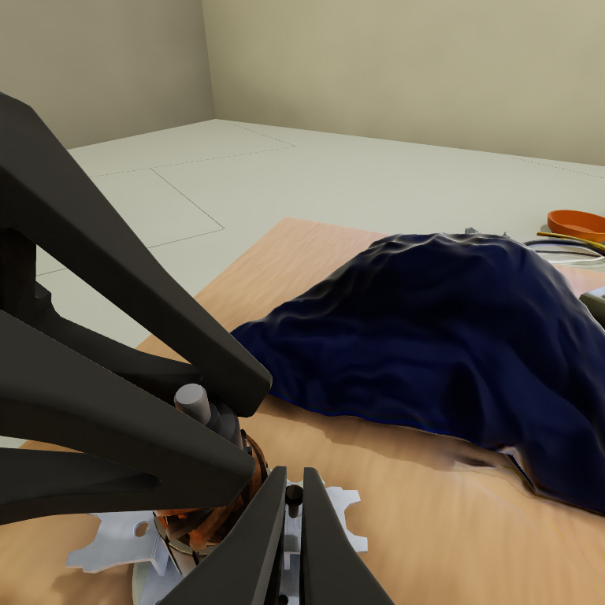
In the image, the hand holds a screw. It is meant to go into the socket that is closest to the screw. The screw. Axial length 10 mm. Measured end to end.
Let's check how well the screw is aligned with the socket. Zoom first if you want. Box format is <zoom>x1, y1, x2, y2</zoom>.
<zoom>250, 470, 350, 570</zoom>
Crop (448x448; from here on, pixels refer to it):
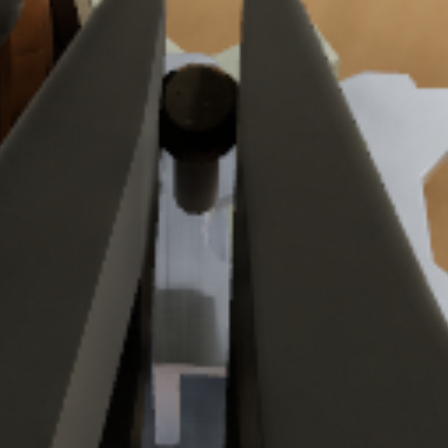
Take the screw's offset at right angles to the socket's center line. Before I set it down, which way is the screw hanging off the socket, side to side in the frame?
Left
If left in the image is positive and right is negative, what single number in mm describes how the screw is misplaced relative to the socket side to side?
+2.7 mm
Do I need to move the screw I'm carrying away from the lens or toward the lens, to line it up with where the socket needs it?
I need to move it away from the lens.
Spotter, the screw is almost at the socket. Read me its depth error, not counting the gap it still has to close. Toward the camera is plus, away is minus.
+1.5 mm
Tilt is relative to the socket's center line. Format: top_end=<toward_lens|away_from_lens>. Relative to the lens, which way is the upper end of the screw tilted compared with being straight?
top_end=away_from_lens
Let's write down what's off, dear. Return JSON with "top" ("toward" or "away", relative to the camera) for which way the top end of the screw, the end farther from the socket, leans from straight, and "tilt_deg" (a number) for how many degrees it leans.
{"top": "away", "tilt_deg": 6}
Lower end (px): (196, 196)
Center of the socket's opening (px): (238, 228)
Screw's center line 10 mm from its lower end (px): (198, 96)
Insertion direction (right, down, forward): [-0.01, 0.81, 0.58]
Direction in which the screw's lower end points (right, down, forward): [-0.02, 0.87, 0.50]
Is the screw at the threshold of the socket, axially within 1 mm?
No
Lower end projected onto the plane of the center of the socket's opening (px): (196, 254)
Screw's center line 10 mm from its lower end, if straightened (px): (195, 113)
